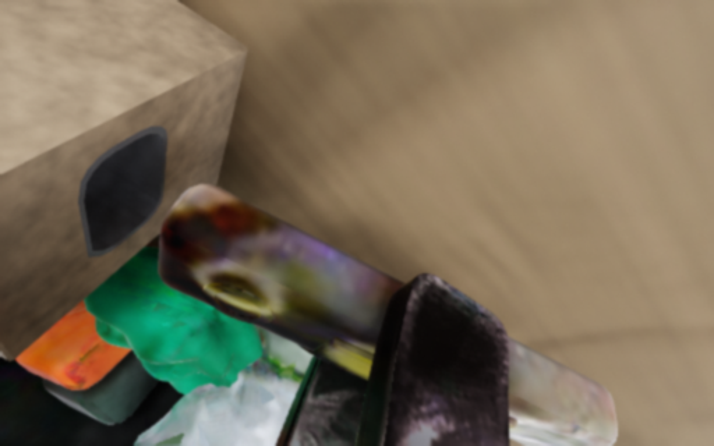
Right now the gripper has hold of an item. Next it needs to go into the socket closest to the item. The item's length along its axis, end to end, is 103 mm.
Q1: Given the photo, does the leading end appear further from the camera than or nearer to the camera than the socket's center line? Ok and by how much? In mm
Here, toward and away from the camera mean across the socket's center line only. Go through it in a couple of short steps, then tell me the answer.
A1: Leading end at (170, 228), socket at (128, 195)
Gap along the axis ≈ 16.5 mm
Pushed straight in, it lands at (93, 180)
Its miss has a component of 36.1 px nearer to the camera
Scale that way ≈ 2.6 px/mm
Offset = 36.1 / 2.6 = 13.9 mm
Answer: 13.9 mm nearer
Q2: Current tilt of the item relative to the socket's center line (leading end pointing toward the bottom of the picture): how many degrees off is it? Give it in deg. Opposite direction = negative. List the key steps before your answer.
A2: Leading end at (170, 228)
50 mm back along its center line: (393, 334)
If it were straight, that would be at (390, 366)
The difference has a component of 28.8 px toward the top of the picture
At about 4.99 px/mm, that's 28.8 / 4.99 = 5.8 mm
Its rear end leans asin(5.8 / 50) = 7° that way, so its leading end points toward the bottom of the picture
Answer: 7
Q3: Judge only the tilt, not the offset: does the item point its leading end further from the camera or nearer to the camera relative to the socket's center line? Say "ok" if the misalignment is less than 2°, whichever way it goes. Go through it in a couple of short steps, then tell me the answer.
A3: If it were straight, the item would be seen about 71° from end-on
It's seen about 78° from end-on
Its rear end leans 78 - 71 = 7° further from the camera, so its leading end points nearer to the camera
Answer: Nearer
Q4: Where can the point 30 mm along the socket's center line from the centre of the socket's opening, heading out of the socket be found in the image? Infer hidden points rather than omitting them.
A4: (242, 267)
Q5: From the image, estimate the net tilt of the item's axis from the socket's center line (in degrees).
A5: 10
